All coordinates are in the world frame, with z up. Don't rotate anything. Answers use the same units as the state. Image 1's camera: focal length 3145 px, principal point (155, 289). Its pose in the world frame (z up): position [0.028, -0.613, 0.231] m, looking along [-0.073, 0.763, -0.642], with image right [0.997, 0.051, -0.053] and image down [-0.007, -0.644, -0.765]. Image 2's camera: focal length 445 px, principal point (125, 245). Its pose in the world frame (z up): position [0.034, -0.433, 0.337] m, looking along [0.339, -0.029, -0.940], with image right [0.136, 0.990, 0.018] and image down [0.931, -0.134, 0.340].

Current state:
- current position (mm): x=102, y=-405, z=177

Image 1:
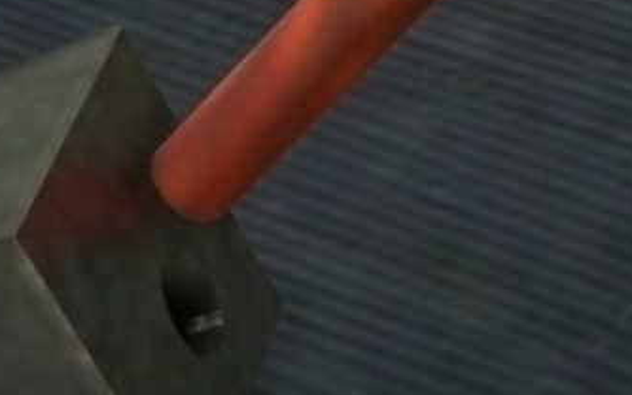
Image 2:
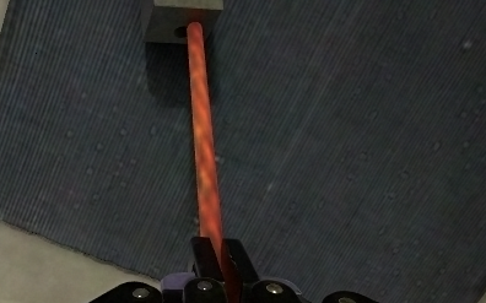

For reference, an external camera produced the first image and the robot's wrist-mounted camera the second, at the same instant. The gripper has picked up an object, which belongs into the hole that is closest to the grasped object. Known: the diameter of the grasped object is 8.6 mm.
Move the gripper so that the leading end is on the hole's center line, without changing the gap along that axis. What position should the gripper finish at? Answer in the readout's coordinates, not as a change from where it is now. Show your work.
Now at x=102, y=-405, z=177
Move by x=4, y=-6, z=-8
x: 102 + 4 = 106
y: -405 - 6 = -411
z: 177 - 8 = 169
Answer: x=106, y=-411, z=169
